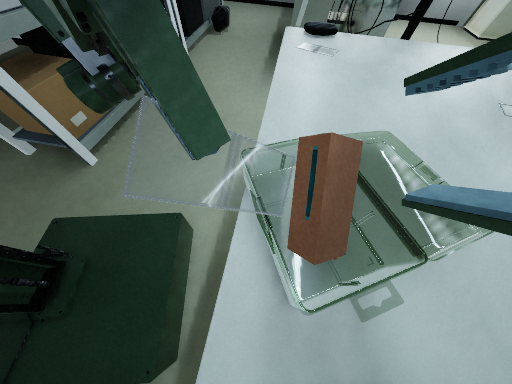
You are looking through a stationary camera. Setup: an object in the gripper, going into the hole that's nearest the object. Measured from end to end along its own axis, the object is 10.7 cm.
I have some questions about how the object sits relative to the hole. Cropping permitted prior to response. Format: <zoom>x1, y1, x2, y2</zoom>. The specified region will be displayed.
<zoom>120, 80, 400, 360</zoom>
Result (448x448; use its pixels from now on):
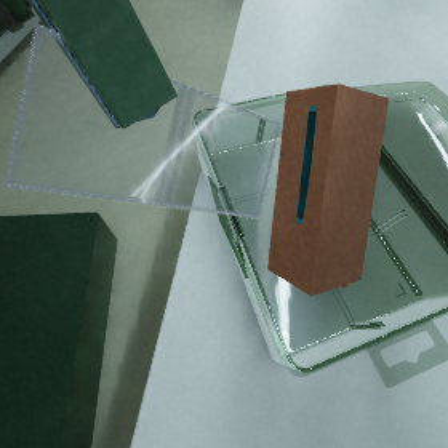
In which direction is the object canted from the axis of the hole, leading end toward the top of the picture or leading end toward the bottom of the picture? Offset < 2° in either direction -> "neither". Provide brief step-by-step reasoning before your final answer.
Leading end at (269, 171)
50 mm back along its center line: (184, 148)
If it were straight, that would be at (181, 169)
The difference has a component of 21.1 px toward the top of the picture
At about 2.4 px/mm, that's 21.1 / 2.4 = 8.8 mm
Its tail end leans asin(8.8 / 50) = 10° that way, so its leading end points toward the bottom of the picture
Answer: down
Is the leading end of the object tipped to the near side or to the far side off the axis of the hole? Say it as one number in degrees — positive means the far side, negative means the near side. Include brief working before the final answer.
Leading end at (269, 171)
50 mm back along its center line: (184, 148)
If it were straight, that would be at (181, 169)
The difference has a component of 1.0 px to the near side
At about 1.05 px/mm, that's 1.0 / 1.05 = 1.0 mm
Its tail end leans asin(1.0 / 50) = 1° that way, so its leading end points to the far side
Answer: 1
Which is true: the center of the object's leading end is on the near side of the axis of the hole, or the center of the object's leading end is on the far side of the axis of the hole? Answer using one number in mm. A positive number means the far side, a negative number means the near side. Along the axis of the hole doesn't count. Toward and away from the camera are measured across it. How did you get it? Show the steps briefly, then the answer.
Leading end at (269, 171), hole at (306, 166)
Gap along the axis ≈ 11.6 mm
Pushed straight in, it lands at (285, 171)
Its miss has a component of 20.9 px to the far side
Scale that way ≈ 1.5 px/mm
Offset = 20.9 / 1.5 = 13.9 mm
Answer: 13.9
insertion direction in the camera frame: [0.84, 0.00, 0.54]
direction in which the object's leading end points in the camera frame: [0.81, 0.17, 0.56]
